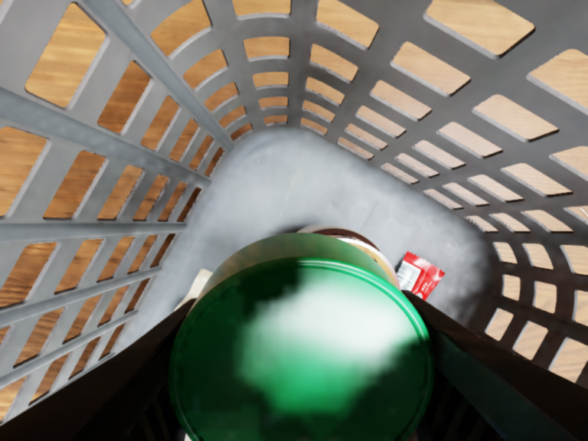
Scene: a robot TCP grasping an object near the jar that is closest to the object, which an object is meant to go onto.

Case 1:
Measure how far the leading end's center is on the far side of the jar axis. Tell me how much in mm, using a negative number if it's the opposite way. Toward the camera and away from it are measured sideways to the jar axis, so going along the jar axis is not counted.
-10.1
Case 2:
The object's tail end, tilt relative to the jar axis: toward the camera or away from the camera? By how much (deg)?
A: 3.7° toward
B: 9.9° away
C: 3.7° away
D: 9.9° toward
B
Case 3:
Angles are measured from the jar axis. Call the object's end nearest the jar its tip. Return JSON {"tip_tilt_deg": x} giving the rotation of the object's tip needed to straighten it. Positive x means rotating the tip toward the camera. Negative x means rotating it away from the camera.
{"tip_tilt_deg": -9.9}
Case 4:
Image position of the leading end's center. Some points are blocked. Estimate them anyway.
(299, 334)
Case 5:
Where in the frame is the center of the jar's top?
(340, 299)
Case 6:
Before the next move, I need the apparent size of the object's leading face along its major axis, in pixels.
210 px
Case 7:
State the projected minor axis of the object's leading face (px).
187 px
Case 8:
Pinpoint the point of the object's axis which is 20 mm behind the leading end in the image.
(303, 383)
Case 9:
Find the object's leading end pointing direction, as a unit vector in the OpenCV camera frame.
[-0.03, -0.21, 0.98]
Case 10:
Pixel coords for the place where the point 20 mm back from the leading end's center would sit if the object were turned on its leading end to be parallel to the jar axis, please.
(302, 370)
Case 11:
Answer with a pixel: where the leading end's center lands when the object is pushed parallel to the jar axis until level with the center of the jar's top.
(295, 292)
